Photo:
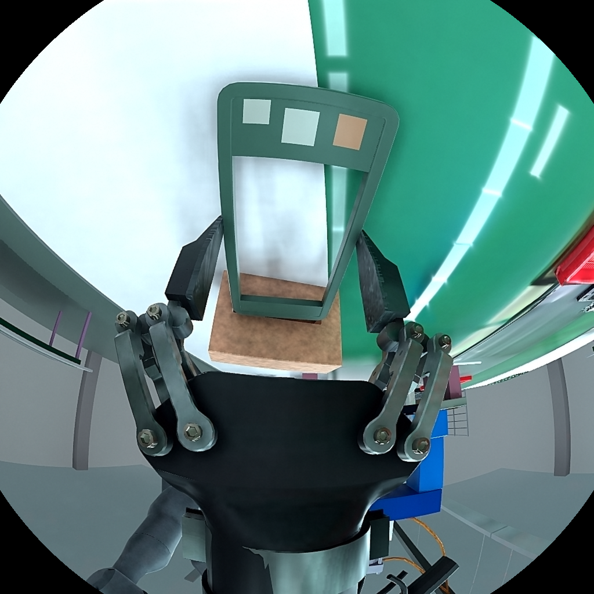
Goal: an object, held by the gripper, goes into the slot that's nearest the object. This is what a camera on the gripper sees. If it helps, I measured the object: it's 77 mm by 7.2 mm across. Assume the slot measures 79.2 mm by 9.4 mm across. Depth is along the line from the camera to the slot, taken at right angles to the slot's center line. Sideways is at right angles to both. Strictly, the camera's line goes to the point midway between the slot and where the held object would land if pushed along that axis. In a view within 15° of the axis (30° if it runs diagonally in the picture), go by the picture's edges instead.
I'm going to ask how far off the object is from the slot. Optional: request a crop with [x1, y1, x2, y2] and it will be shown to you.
[160, 50, 520, 410]
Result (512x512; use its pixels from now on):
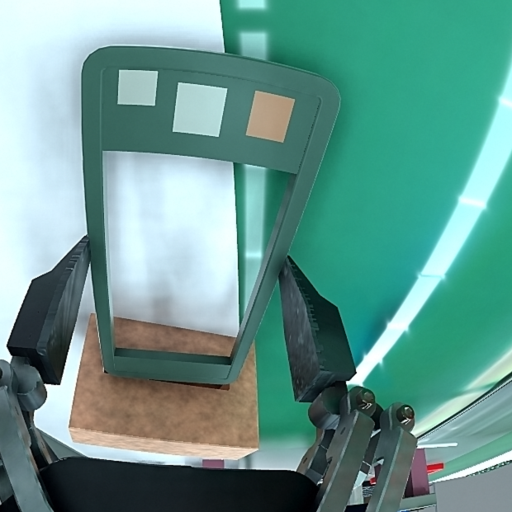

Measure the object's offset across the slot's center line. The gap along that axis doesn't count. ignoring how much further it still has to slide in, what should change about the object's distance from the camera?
make it farther

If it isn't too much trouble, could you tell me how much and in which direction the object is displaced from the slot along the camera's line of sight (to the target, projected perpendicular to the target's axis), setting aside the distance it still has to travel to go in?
3.5 mm toward the camera

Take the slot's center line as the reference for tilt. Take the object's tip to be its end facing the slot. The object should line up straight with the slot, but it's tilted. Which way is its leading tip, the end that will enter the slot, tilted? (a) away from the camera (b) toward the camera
b

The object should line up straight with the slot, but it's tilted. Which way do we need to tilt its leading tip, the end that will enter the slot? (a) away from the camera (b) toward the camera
a

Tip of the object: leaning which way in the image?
Right

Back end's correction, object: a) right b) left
a
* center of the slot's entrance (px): (168, 375)
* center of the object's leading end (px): (170, 376)
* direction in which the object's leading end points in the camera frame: [-0.13, 0.60, 0.79]
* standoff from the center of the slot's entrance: 6.7 mm
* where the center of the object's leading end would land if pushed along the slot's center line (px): (168, 380)
